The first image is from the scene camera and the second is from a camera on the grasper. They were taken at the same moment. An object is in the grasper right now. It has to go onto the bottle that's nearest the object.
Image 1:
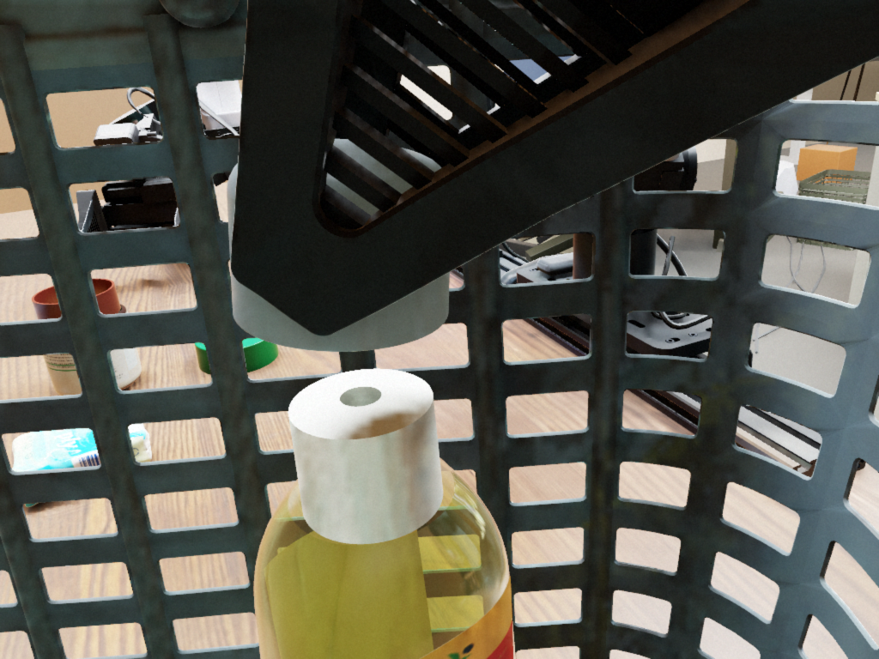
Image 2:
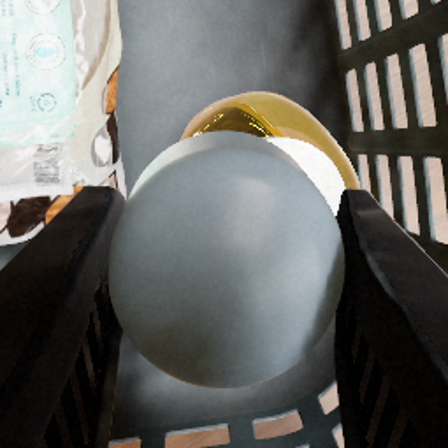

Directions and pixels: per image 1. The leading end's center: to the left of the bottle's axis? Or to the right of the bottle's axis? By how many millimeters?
Left, 1.1 mm
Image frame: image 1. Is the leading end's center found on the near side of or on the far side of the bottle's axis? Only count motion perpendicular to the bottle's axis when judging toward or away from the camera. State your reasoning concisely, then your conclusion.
Leading end at (342, 308), bottle at (360, 396)
Gap along the axis ≈ 22.9 mm
Pushed straight on, it lands at (358, 431)
Its miss has a component of 33.7 px to the near side
Scale that way ≈ 2.69 px/mm
Offset = 33.7 / 2.69 = 12.5 mm
=> Near side
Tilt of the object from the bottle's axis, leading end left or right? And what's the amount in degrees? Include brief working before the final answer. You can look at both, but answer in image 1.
Leading end at (342, 308)
20 mm back along its center line: (341, 184)
If it were straight, that would be at (326, 184)
The difference has a component of 14.9 px right
At about 6.73 px/mm, that's 14.9 / 6.73 = 2.2 mm
Its back end leans asin(2.2 / 20) = 6° that way, so its leading end points left
=> Left, 6°
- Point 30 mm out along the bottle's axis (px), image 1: (341, 245)
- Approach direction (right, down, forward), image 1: [0.07, 0.92, 0.39]
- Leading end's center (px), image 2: (224, 230)
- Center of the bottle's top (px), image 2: (282, 204)
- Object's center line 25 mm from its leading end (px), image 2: (229, 279)
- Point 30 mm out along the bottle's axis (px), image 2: (301, 224)
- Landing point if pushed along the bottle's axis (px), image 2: (222, 214)
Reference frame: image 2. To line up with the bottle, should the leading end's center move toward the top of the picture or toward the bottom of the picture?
Up
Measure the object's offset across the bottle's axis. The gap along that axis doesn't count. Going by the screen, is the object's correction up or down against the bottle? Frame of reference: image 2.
The correction is up on the screen.
